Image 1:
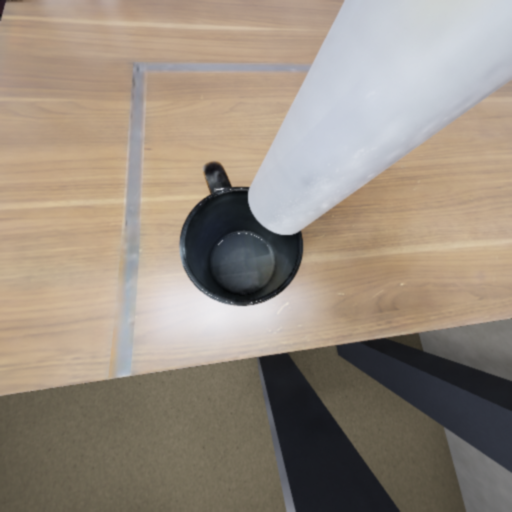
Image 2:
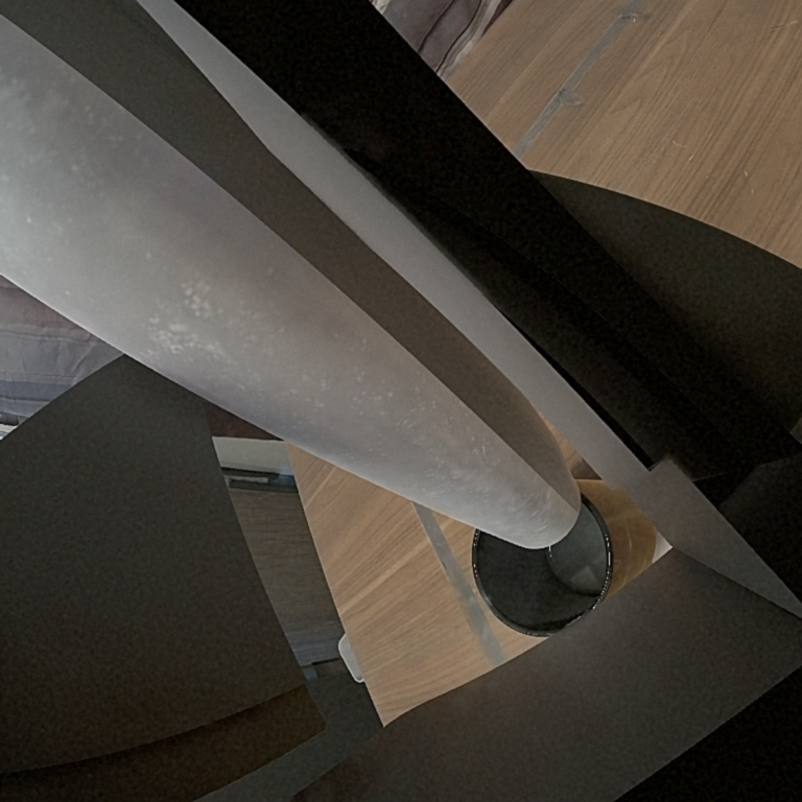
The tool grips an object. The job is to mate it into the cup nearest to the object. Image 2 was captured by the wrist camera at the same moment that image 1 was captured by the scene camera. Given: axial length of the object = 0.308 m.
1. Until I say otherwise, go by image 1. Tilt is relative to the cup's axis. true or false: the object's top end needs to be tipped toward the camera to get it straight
true
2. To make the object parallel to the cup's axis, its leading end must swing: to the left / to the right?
right
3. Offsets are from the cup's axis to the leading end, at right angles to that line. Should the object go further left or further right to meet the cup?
left
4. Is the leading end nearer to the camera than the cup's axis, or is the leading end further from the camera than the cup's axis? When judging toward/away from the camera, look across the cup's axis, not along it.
further
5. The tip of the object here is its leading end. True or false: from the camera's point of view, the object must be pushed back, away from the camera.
False
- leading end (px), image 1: [278, 205]
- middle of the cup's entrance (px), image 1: [243, 241]
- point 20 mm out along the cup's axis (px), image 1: [243, 232]
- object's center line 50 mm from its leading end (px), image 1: [336, 138]
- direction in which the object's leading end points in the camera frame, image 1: [-0.37, 0.30, 0.88]
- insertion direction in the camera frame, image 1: [-0.08, 0.20, 0.98]
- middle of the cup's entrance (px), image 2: [534, 559]
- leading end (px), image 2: [538, 505]
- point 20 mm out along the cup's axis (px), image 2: [515, 565]
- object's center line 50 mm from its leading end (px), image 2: [503, 478]
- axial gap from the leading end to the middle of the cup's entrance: 14 mm
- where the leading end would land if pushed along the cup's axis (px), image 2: [550, 504]
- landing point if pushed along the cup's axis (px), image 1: [274, 214]
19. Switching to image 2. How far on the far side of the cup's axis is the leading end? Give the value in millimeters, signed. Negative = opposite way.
-15
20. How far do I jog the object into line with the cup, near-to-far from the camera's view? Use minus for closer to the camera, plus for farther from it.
+15 mm
